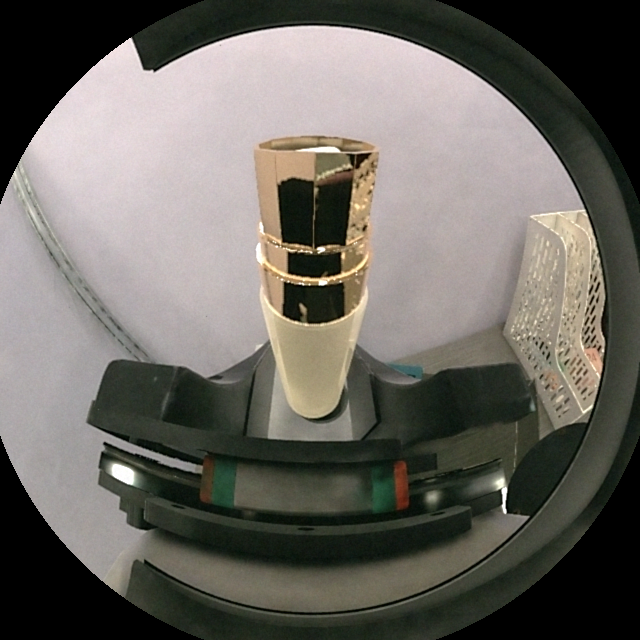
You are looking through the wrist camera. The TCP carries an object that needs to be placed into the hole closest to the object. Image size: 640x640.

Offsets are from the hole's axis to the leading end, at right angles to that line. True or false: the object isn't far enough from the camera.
True

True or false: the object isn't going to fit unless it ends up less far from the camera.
False

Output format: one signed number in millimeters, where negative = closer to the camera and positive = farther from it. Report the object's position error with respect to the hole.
-3.5

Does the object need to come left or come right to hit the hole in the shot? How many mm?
Right, 6.3 mm

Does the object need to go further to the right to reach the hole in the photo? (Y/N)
Y
